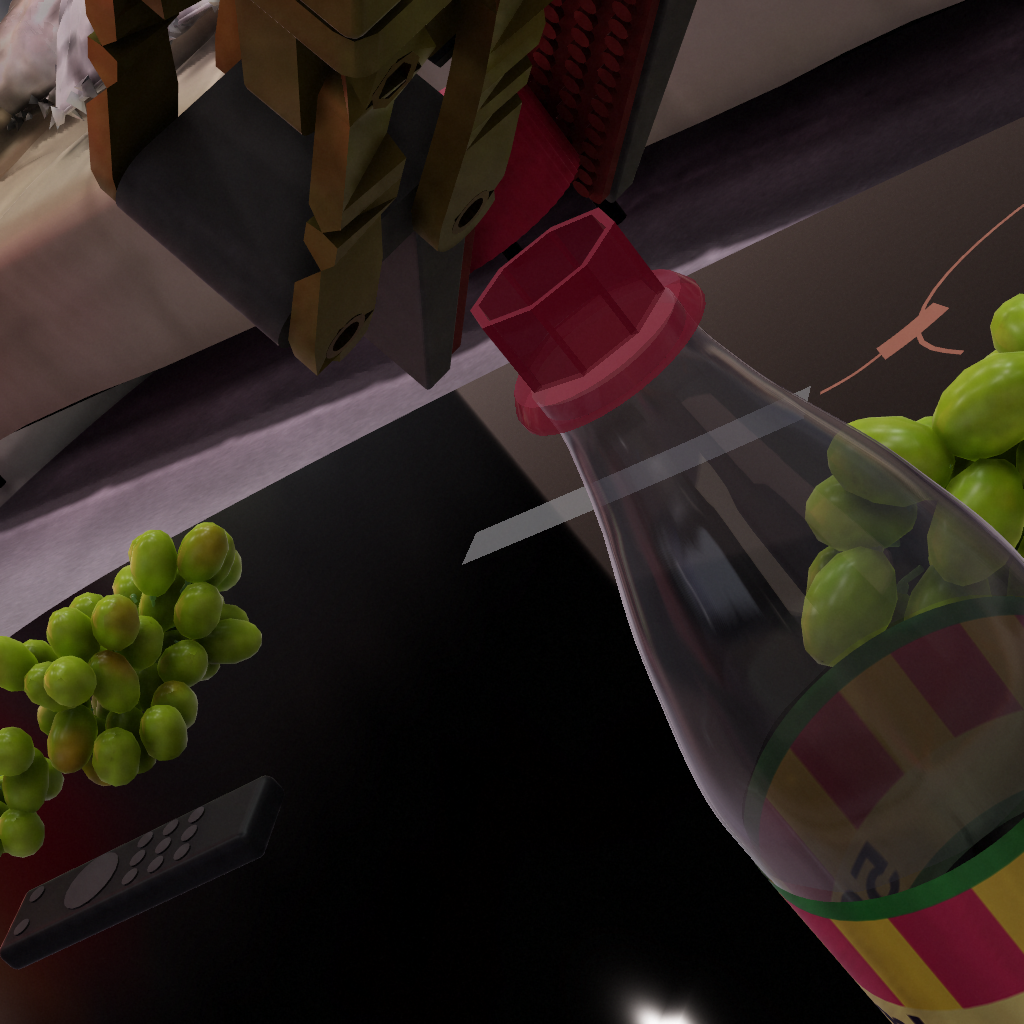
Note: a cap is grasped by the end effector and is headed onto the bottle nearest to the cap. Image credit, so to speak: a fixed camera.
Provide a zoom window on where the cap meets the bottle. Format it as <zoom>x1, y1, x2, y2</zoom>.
<zoom>340, 60, 640, 360</zoom>
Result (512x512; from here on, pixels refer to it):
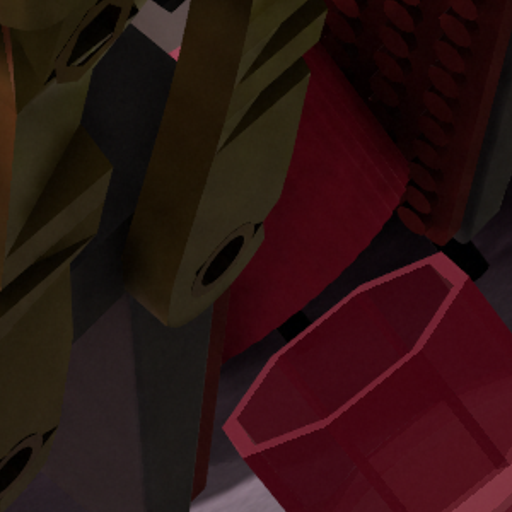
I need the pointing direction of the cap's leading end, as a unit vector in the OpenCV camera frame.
[0.59, 0.71, 0.39]
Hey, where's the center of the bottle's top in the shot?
[343, 353]
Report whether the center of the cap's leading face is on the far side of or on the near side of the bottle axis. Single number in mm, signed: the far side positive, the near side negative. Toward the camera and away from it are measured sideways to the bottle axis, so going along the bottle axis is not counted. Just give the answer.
3
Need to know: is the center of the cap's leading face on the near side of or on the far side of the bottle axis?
far side
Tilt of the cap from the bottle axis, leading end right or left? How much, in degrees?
left, 1°
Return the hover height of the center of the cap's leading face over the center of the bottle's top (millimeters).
9 mm
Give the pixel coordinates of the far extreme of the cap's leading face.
[227, 234]
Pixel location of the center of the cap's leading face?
[257, 273]
